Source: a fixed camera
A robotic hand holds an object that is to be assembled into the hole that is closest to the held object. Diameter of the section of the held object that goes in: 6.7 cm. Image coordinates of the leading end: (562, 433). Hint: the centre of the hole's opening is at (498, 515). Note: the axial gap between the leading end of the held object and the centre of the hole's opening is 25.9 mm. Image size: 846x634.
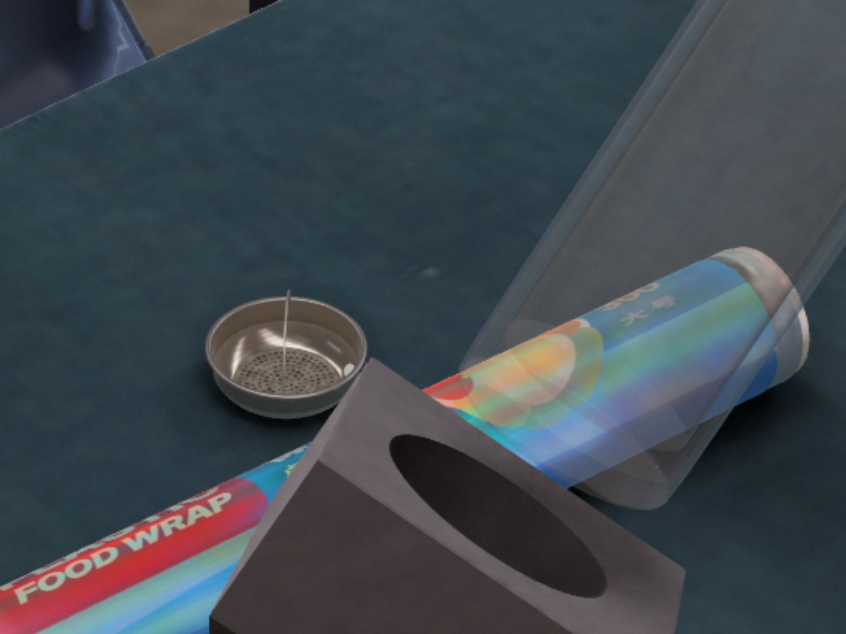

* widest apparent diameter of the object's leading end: 247 px
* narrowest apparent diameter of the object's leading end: 80 px
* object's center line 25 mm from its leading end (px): (612, 359)
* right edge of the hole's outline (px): (605, 591)
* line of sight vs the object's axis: 71.0°
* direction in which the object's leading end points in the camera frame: [-0.50, 0.79, 0.34]
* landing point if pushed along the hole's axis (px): (508, 509)
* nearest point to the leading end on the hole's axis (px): (553, 438)
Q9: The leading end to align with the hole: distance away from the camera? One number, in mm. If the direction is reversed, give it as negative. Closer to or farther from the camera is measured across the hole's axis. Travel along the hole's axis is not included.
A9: -10
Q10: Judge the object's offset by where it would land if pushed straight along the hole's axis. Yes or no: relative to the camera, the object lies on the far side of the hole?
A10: Yes
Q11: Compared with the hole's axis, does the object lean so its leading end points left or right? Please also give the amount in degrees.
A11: 1.5° right
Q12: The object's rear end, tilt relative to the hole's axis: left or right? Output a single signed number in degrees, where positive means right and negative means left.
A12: -1.5
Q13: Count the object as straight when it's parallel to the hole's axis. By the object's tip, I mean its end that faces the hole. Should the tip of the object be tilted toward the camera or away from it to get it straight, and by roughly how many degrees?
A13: Toward the camera, 4.5°
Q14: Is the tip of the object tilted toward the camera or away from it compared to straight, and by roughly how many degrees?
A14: Away from the camera, 4.5°
